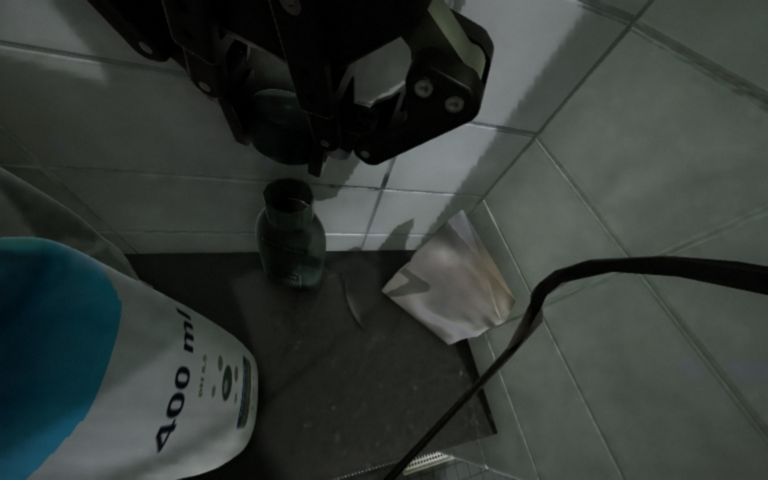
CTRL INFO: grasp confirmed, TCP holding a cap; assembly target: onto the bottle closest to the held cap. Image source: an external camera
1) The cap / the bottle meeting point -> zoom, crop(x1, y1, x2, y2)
crop(230, 70, 400, 240)
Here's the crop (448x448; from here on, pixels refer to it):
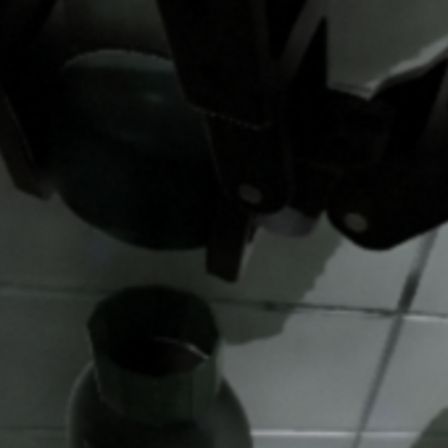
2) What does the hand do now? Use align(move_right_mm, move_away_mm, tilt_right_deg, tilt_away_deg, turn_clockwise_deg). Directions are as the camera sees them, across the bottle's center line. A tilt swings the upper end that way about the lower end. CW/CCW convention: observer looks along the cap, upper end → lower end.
align(0.6, -10.9, -8, 2, 0)
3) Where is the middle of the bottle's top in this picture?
[157, 330]
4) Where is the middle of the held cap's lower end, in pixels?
[145, 197]
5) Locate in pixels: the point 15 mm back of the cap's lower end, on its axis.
[152, 139]
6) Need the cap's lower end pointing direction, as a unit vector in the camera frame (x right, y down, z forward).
[-0.40, 0.51, 0.76]
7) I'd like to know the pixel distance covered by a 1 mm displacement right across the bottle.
4.2
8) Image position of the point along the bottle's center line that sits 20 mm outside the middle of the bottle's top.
[153, 271]
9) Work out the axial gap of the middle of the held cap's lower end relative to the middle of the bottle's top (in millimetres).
31.7
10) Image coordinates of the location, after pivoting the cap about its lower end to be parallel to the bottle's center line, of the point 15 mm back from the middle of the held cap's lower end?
[140, 136]
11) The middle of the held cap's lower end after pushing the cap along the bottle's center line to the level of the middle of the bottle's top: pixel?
[153, 299]
